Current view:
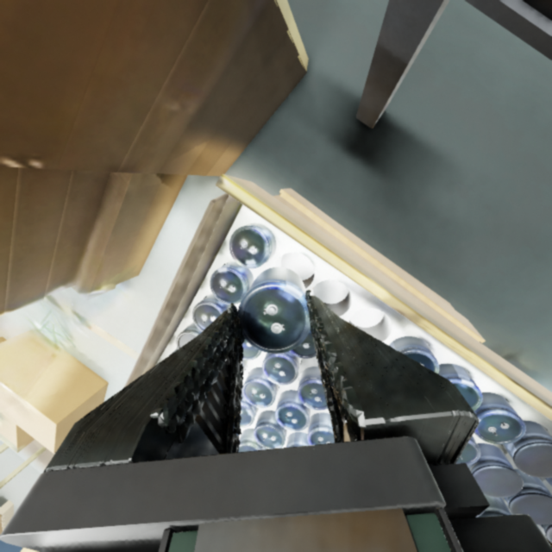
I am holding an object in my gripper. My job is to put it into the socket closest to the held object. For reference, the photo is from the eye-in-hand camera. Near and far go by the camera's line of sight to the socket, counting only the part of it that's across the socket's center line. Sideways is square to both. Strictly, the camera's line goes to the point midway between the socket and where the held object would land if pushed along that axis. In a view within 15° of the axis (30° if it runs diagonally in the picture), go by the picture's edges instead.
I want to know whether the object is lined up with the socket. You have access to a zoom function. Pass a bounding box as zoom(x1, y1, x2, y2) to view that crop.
zoom(210, 190, 370, 350)
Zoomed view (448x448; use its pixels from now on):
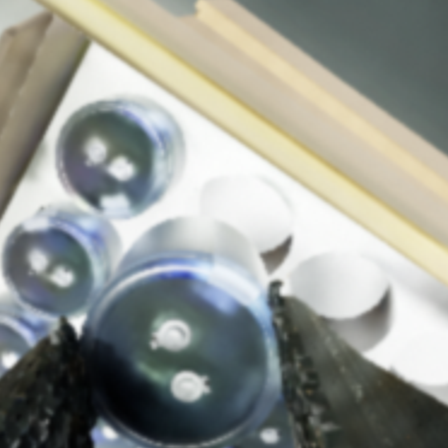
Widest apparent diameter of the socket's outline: 115 px
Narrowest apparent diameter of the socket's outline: 108 px
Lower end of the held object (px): (192, 288)
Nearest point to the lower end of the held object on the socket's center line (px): (198, 301)
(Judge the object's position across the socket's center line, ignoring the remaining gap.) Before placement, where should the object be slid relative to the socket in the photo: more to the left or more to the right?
It should be slid more to the right.
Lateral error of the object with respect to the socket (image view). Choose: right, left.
Left
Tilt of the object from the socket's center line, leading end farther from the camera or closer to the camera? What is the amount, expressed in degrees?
Farther, 11 deg
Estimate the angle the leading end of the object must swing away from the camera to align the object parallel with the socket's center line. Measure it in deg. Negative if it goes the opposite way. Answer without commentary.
-11
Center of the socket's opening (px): (235, 231)
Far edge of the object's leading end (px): (159, 352)
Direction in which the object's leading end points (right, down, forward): [0.05, -0.19, 0.98]
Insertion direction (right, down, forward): [0.22, -0.30, 0.93]
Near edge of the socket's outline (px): (262, 182)
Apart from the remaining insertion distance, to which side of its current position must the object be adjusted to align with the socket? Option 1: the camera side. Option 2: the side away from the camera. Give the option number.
2
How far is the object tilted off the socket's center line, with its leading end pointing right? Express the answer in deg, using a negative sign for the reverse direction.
-6
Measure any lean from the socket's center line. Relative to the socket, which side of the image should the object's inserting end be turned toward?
Right
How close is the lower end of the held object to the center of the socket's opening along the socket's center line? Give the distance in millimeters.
Hard to tell at this size: about 43 to 67 mm. A closer look would settle it.
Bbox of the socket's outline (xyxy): [179, 175, 293, 284]
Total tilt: 12 deg
